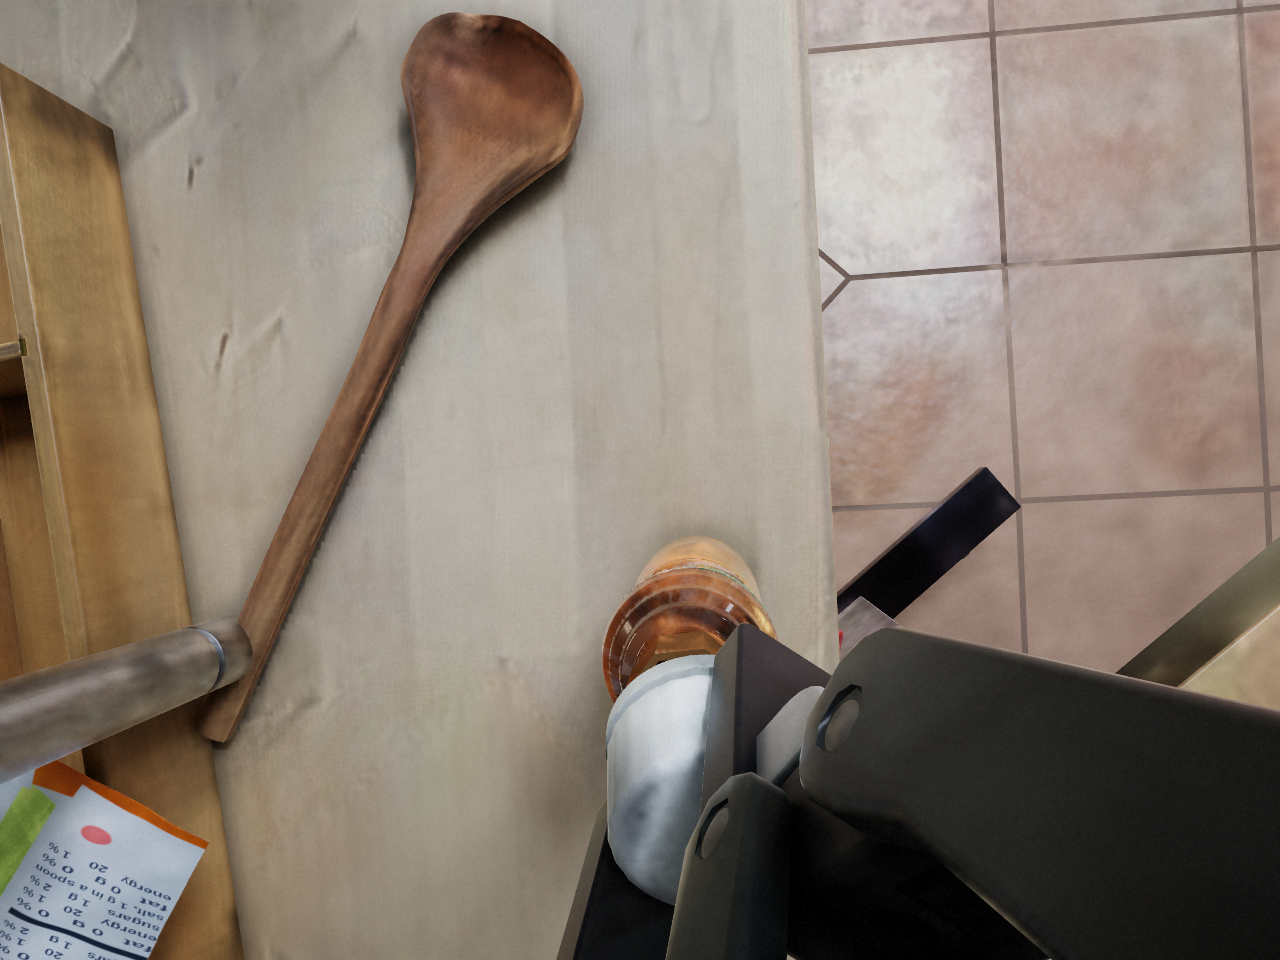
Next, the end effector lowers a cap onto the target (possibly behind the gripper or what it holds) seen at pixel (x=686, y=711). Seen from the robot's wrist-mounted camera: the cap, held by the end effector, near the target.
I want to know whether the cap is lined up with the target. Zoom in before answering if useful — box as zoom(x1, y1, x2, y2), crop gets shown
zoom(500, 500, 890, 890)
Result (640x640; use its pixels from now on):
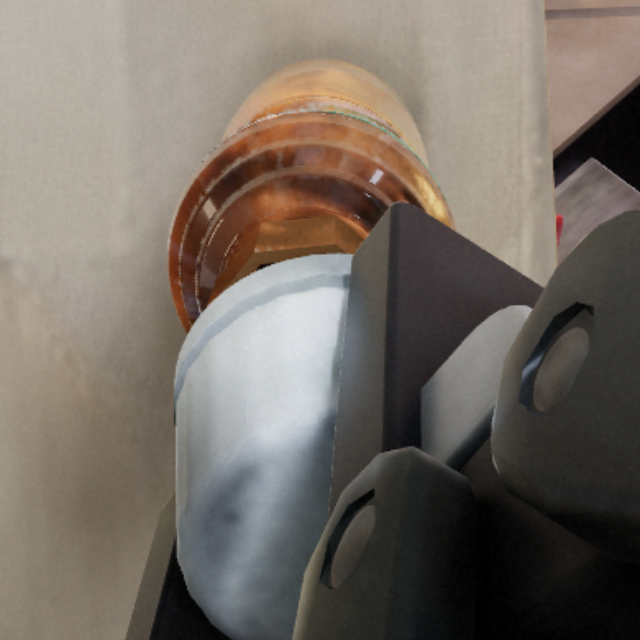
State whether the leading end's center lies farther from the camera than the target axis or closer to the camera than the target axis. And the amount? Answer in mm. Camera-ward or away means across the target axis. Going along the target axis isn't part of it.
Closer, 3.9 mm
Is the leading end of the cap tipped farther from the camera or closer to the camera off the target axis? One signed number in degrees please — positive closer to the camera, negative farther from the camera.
21
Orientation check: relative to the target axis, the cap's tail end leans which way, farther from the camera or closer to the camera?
Farther
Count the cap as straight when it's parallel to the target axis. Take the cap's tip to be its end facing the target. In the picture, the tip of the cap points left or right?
left
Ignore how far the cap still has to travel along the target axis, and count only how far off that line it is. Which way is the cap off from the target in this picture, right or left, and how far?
Right, 2.6 mm
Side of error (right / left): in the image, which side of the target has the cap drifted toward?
Right
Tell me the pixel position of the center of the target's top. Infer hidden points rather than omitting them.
[306, 346]
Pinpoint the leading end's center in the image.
[331, 384]
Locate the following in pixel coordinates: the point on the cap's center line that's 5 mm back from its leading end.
[335, 422]
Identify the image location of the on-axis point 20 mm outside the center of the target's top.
[303, 410]
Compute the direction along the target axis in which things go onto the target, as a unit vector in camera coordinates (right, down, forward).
[0.08, 0.00, 1.00]
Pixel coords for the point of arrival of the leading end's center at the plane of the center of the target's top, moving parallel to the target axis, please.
[329, 313]
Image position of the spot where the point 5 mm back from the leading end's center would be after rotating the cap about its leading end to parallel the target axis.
[331, 403]
